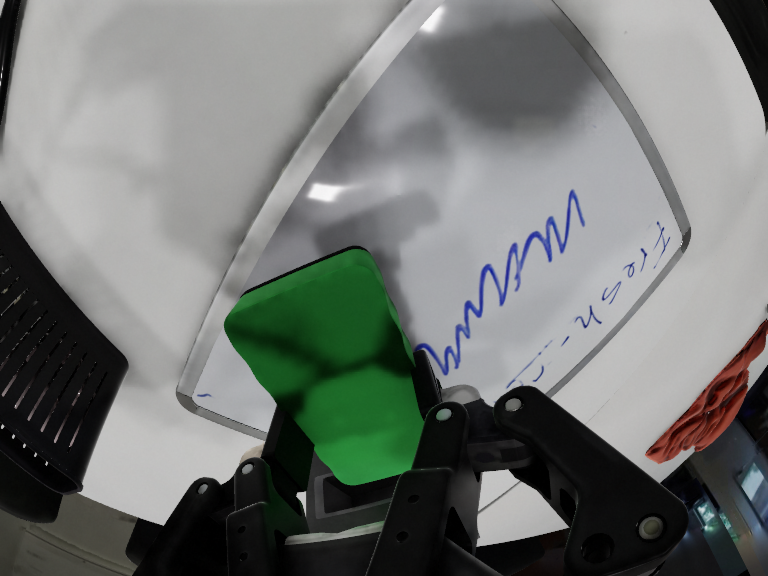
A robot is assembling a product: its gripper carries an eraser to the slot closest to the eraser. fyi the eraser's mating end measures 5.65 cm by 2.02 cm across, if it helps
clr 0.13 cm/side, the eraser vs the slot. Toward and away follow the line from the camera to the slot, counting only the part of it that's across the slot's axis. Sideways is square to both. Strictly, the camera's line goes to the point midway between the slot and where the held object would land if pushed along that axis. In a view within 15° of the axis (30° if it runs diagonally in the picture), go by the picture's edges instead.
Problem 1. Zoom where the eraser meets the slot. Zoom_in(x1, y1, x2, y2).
zoom_in(190, 136, 630, 576)
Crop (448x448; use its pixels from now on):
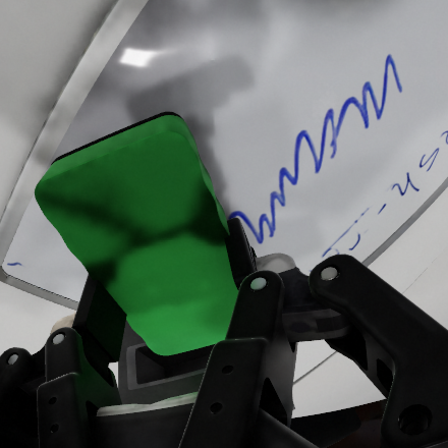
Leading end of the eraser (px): [210, 329]
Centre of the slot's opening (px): [184, 353]
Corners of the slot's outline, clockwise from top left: [135, 348], [233, 318], [242, 356], [136, 385]
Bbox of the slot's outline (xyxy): [135, 318, 242, 385]
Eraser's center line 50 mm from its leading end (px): [168, 262]
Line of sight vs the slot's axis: 33.8 deg
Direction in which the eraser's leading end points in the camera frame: [0.36, 0.84, 0.41]
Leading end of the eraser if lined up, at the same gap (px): [175, 346]
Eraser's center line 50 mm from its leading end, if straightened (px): [161, 277]
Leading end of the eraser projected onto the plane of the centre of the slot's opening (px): [218, 337]
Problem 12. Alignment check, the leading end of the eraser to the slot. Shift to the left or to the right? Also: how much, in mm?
Left, 18.0 mm
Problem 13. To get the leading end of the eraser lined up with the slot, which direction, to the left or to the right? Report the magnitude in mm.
Left, 18.0 mm
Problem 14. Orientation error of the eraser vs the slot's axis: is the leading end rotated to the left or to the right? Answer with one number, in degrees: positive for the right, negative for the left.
-7.5
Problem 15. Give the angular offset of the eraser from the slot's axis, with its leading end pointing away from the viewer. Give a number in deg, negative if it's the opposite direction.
-4.4
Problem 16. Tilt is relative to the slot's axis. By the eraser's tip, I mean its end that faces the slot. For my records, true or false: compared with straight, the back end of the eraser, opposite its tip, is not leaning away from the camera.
False
